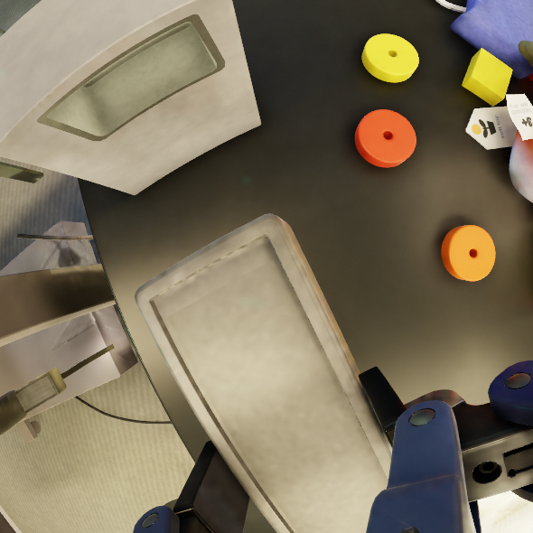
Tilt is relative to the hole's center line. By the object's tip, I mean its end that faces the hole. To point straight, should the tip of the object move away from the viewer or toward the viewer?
toward
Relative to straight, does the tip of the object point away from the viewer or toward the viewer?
away
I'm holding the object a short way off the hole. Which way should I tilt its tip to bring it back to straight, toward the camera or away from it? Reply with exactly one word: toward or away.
toward
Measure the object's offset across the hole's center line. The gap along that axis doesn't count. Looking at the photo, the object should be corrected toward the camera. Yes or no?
Yes
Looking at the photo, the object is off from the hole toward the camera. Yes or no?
No
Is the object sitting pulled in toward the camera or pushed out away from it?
Pushed out away from the camera, 6.2 mm.
